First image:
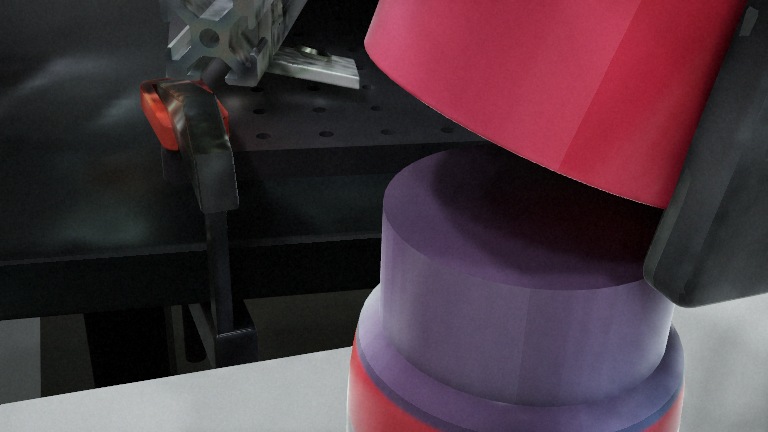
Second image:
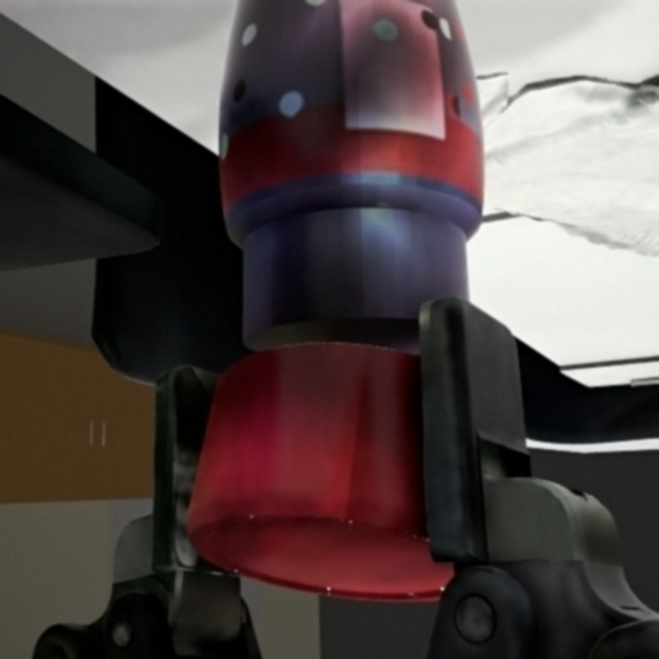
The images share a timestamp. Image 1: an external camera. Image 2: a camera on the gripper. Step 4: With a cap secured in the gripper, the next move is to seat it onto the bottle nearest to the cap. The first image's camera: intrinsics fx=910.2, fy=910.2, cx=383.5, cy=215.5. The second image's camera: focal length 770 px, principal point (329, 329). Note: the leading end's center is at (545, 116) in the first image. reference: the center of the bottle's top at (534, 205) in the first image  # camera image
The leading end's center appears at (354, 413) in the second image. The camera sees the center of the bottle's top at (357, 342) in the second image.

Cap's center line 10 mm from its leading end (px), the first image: (578, 46)
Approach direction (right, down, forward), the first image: [-0.03, 0.87, 0.50]
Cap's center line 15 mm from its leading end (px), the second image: (344, 493)
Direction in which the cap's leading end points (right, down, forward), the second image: [0.13, -0.86, 0.50]
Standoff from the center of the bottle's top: 12.9 mm
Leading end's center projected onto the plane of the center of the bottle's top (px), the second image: (351, 343)
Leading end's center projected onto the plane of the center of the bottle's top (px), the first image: (534, 201)

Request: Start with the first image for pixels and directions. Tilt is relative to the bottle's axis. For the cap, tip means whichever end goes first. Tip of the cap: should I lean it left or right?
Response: Right.

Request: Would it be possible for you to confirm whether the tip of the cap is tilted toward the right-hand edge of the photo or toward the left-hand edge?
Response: It is tilted toward the left-hand edge.

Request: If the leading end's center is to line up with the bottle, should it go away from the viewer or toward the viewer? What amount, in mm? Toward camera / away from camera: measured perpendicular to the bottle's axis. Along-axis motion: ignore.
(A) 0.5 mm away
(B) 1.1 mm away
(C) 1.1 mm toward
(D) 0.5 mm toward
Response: C

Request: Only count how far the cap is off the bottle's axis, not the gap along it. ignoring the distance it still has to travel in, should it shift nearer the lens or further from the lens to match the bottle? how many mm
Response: nearer the lens, 1.1 mm

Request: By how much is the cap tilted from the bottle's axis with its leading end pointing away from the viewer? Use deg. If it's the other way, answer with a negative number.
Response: -11

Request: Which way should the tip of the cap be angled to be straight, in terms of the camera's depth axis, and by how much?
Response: Away from the camera, 11°
